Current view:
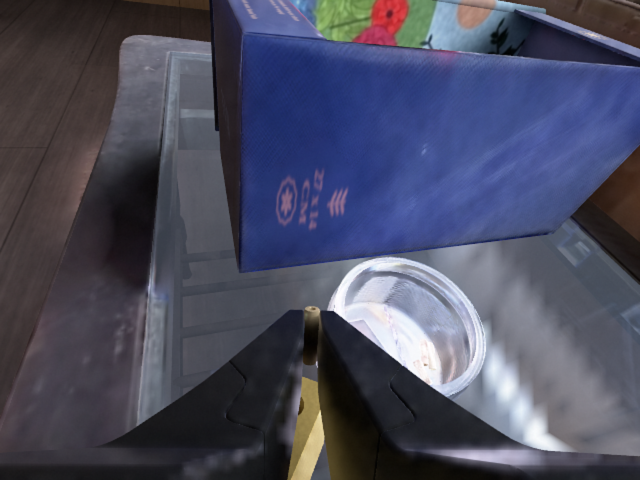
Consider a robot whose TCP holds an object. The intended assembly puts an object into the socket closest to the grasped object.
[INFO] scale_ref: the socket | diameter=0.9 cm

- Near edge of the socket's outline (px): (287, 419)
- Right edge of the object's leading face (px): (317, 362)
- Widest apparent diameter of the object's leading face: 15 px
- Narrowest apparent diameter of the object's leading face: 8 px
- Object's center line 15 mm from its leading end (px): (312, 310)
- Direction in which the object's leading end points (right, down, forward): [-0.05, 0.98, 0.18]
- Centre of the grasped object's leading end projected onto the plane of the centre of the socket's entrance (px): (306, 404)
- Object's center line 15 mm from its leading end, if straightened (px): (312, 318)

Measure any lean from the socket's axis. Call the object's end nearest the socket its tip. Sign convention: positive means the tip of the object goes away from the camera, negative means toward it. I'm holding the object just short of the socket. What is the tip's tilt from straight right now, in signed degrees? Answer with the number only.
-16

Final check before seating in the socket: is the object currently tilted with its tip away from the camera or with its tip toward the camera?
It is tilted with its tip 16° toward the camera.
